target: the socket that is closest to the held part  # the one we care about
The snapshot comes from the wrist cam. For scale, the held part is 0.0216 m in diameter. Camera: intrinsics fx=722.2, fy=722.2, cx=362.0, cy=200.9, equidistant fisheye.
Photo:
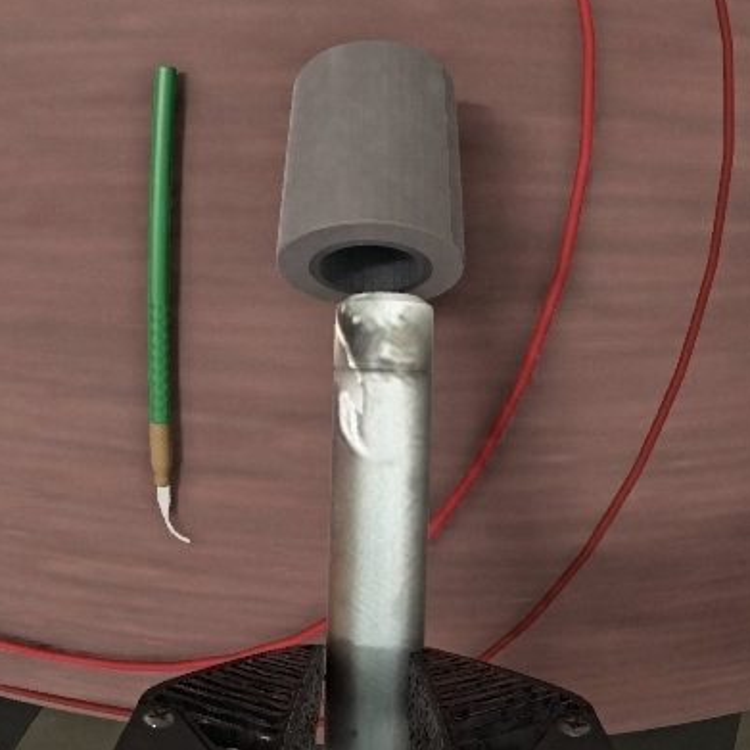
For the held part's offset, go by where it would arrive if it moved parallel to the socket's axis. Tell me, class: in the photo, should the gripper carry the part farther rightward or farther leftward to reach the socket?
It should carry it farther leftward.
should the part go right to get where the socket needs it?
no
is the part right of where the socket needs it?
yes
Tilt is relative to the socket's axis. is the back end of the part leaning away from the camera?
yes
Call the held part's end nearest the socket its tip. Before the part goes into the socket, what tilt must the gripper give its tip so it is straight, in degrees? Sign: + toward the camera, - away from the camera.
-17°
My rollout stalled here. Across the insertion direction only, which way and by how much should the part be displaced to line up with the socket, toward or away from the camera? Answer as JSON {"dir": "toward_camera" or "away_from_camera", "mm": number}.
{"dir": "toward_camera", "mm": 5.2}
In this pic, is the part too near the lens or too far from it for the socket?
Too far
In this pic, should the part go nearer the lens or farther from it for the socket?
Nearer
